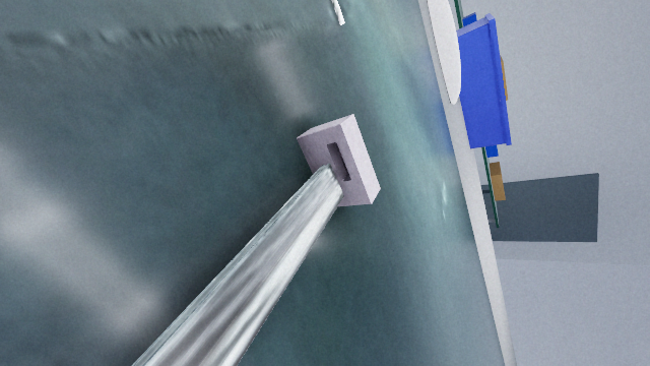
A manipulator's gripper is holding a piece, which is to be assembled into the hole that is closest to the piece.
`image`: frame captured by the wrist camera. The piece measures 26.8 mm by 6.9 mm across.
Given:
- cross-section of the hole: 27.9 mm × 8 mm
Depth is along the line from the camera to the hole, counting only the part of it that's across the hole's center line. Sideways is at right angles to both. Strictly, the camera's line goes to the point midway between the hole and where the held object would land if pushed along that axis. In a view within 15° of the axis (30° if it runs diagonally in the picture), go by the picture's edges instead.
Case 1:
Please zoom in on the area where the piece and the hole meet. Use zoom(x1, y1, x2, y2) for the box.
zoom(200, 130, 390, 320)
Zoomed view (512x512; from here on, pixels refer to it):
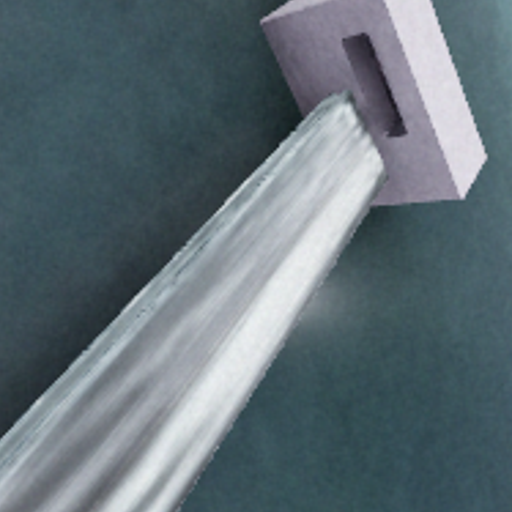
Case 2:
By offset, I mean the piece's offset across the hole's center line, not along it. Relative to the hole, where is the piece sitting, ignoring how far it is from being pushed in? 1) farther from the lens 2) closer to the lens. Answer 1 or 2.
1
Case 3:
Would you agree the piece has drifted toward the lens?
No
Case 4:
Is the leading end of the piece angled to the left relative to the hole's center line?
Yes
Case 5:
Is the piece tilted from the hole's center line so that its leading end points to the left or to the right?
Left
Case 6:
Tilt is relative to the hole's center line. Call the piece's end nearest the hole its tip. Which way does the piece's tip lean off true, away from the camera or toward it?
Away
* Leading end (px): x=359, y=137
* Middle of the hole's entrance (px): x=374, y=87
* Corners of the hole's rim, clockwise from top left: x=339, y=39, x=367, y=31, x=408, y=134, x=381, y=139
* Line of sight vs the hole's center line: 37°
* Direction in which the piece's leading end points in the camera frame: [0.39, -0.48, 0.78]
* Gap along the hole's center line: 2.6 mm
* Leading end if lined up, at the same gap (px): x=370, y=92
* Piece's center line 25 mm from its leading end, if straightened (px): x=311, y=191
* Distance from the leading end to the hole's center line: 14.1 mm
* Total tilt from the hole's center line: 4°
